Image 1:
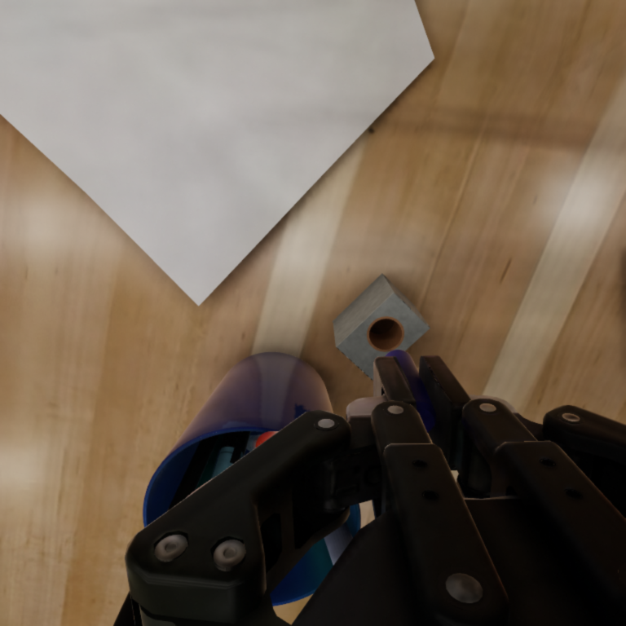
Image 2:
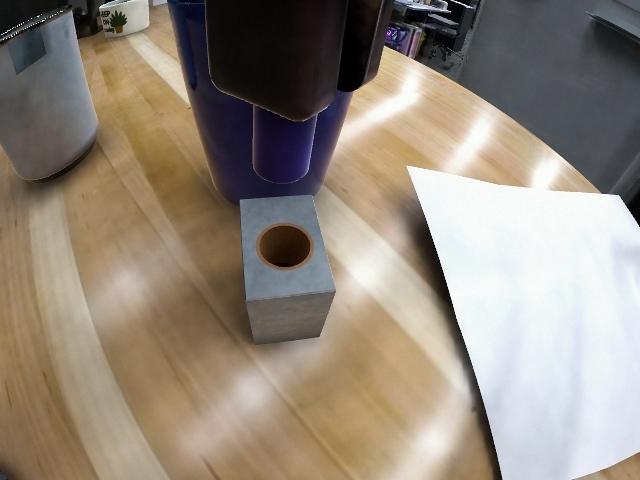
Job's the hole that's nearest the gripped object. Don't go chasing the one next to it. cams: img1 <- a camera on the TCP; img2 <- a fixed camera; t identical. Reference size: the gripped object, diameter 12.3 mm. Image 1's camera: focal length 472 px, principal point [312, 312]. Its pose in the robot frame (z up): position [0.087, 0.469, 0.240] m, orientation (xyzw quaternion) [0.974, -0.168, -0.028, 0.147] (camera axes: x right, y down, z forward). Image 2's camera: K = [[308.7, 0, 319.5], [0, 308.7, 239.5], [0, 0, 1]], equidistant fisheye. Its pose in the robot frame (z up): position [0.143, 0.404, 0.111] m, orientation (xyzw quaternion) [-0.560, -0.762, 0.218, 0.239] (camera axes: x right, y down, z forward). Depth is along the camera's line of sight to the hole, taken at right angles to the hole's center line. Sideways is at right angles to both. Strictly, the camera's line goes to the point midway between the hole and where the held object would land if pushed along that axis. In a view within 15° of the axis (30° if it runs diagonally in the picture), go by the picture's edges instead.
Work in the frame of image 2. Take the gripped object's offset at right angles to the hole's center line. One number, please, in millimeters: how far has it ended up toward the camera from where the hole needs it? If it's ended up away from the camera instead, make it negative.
-0.7 mm
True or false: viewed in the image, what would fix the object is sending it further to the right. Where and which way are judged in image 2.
True
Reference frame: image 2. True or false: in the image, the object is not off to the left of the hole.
False
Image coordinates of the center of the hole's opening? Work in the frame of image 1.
[385, 334]
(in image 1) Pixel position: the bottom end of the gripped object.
[397, 363]
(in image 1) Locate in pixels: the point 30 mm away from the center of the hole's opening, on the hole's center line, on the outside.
[396, 360]
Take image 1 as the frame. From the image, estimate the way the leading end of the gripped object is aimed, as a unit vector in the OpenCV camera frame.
[0.02, -0.28, 0.96]
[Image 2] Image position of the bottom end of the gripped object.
[280, 166]
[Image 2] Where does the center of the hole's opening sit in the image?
[284, 245]
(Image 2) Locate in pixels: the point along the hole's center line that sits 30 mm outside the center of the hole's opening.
[289, 163]
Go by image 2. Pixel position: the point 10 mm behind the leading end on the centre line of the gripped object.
[283, 128]
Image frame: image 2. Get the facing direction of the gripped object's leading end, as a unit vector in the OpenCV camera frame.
[-0.15, 0.60, 0.78]
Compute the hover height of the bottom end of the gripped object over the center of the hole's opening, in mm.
28.7
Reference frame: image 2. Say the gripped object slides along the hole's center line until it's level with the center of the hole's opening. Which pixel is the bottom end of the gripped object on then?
[278, 243]
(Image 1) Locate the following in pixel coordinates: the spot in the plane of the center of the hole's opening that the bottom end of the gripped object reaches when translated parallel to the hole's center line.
[386, 338]
